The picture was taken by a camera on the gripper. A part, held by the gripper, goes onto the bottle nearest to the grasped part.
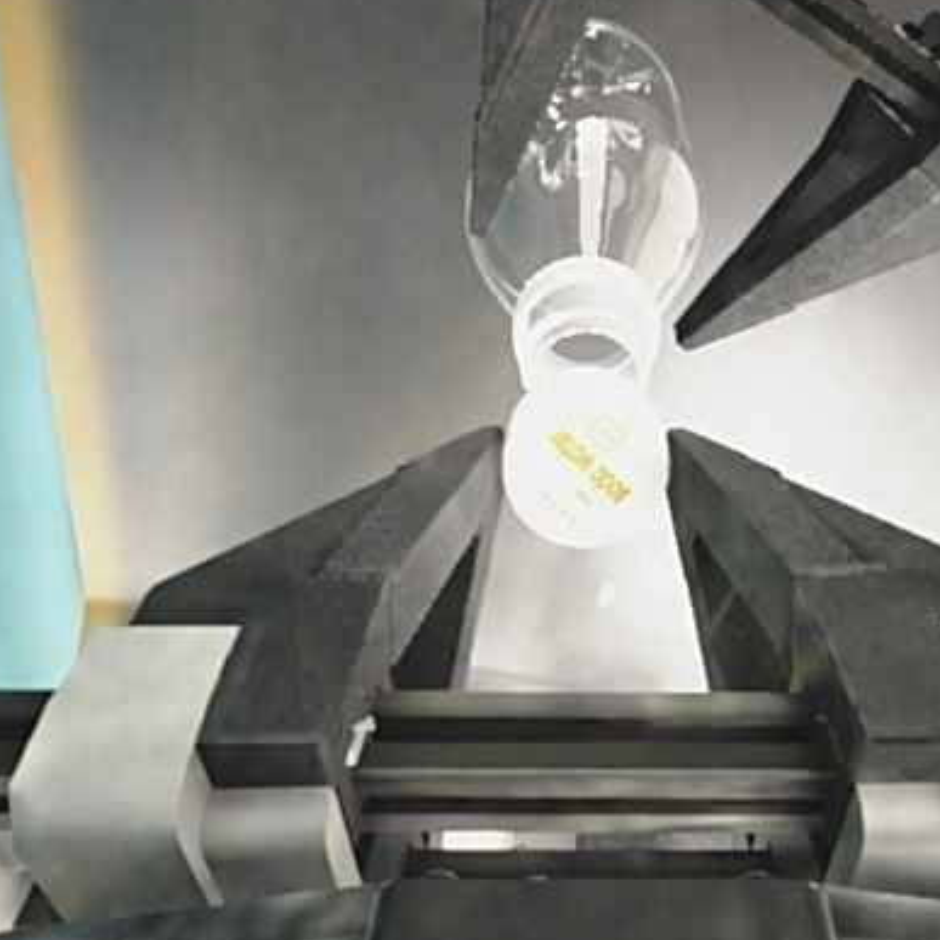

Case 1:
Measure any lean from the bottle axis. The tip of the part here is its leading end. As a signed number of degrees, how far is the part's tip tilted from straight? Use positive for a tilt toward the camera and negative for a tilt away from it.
-22°
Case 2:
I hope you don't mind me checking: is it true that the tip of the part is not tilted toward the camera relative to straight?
Yes
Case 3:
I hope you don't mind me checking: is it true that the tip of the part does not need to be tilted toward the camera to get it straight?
No
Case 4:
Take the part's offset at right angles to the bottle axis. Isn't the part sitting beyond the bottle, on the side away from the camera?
Yes
